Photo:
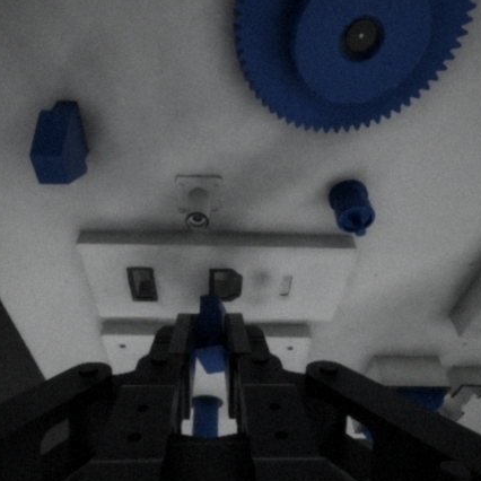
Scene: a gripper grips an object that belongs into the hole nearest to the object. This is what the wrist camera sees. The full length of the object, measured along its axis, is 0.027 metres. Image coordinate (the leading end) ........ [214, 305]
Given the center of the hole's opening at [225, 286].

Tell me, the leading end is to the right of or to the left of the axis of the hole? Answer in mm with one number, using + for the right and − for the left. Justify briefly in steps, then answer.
Leading end at [214, 305], hole at [225, 286]
Gap along the axis ≈ 8.0 mm
Pushed straight in, it lands at [214, 291]
Its miss has a component of 10.8 px to the left
Scale that way ≈ 2.2 px/mm
Offset = 10.8 / 2.2 = 4.9 mm
Answer: -4.9

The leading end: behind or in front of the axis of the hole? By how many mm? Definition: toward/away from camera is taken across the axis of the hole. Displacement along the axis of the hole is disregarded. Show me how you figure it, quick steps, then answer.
Leading end at [214, 305], hole at [225, 286]
Gap along the axis ≈ 8.0 mm
Pushed straight in, it lands at [214, 291]
Its miss has a component of 5.1 px away from the viewer
Scale that way ≈ 1.41 px/mm
Offset = 5.1 / 1.41 = 3.6 mm
Answer: 3.6 mm behind

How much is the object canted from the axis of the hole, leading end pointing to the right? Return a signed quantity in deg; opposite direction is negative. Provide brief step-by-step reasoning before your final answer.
Leading end at [214, 305]
20 mm back along its center line: [214, 345]
If it were straight, that would be at [213, 344]
The difference has a component of 1.1 px to the right
At about 2.45 px/mm, that's 1.1 / 2.45 = 0.4 mm
Its tail end leans asin(0.4 / 20) = 1° that way, so its leading end points to the left
Answer: -1
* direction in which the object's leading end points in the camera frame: [-0.02, -0.72, 0.70]
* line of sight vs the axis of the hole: 50 deg
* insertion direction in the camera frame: [0.00, -0.69, 0.72]
